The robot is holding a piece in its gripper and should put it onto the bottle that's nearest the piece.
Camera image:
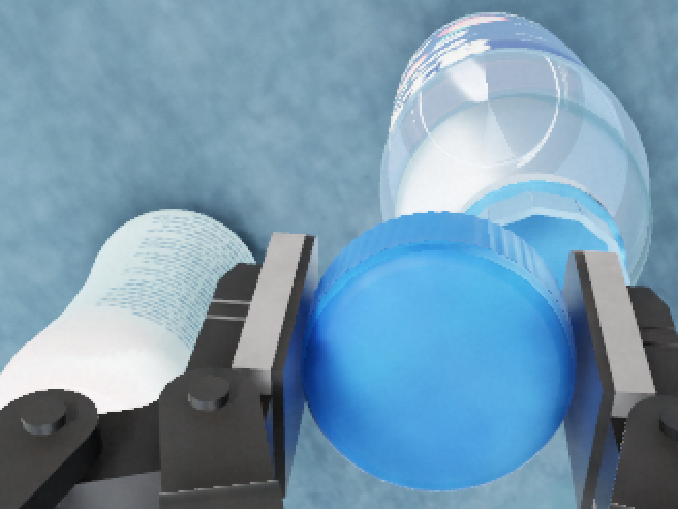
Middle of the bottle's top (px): [540, 291]
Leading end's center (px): [437, 333]
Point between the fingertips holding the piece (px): [439, 311]
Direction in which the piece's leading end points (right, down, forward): [0.06, -0.36, 0.93]
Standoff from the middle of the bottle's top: 42.2 mm
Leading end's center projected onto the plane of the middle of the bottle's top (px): [434, 247]
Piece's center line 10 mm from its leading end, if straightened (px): [438, 360]
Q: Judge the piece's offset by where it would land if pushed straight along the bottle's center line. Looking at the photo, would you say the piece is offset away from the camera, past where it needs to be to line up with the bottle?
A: No
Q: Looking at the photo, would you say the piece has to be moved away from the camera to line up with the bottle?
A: Yes
